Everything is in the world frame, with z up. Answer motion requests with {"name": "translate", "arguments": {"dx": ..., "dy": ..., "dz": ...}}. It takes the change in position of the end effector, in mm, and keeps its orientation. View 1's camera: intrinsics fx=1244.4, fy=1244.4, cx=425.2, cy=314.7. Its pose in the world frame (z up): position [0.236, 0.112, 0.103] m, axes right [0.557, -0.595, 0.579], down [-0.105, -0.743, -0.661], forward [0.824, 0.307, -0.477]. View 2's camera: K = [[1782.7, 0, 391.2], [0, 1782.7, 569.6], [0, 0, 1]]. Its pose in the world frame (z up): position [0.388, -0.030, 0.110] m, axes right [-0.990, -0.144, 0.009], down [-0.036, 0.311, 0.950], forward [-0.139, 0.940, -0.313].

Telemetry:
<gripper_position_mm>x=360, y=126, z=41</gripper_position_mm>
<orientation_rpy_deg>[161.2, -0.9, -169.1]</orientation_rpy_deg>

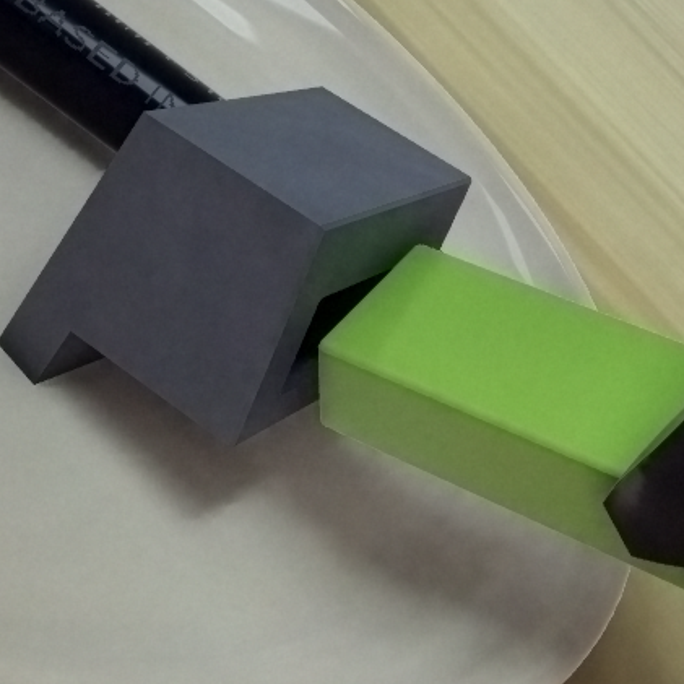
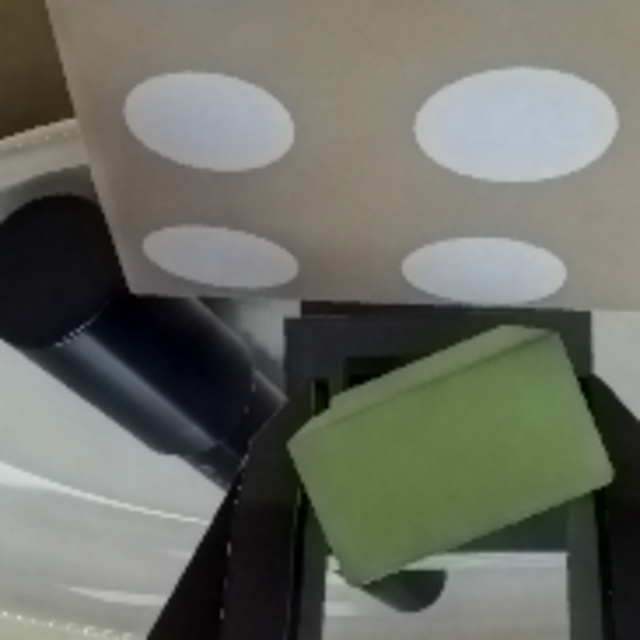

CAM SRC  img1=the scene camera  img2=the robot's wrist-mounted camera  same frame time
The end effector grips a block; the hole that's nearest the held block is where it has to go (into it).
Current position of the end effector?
x=360, y=126, z=41

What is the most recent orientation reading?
[161.2, -0.9, -169.1]

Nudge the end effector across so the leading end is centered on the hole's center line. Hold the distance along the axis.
{"name": "translate", "arguments": {"dx": 0, "dy": 0, "dz": 0}}
